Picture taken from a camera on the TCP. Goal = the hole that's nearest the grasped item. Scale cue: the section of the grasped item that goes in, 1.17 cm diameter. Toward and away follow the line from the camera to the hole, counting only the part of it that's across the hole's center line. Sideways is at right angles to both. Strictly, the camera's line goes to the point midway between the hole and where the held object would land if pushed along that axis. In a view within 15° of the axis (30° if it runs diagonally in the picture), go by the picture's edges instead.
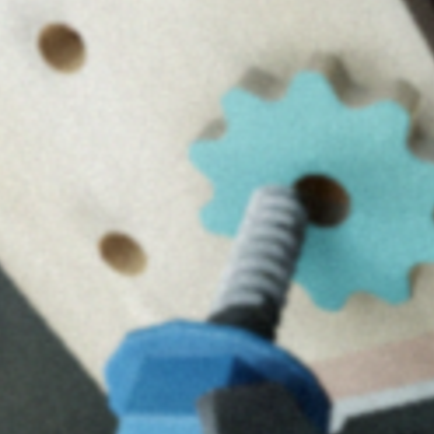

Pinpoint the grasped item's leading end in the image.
(278, 205)
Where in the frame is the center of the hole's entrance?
(320, 201)
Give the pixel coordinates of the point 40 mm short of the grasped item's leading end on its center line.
(223, 371)
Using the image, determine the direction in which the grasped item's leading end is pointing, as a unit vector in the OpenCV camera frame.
[0.14, -0.70, 0.70]
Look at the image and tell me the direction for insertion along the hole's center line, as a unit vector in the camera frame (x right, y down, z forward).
[0.26, -0.63, 0.74]
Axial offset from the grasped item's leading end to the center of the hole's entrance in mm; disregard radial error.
4 mm
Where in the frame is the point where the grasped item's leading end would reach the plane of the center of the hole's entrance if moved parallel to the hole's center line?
(286, 192)
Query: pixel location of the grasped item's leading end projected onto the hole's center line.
(313, 214)
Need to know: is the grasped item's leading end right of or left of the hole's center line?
Left
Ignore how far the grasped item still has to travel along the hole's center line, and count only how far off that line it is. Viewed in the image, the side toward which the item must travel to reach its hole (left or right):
Right
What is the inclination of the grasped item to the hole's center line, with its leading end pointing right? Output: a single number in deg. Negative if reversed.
-8
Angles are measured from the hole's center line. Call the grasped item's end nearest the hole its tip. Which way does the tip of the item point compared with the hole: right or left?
Left
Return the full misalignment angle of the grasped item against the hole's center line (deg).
8 degrees
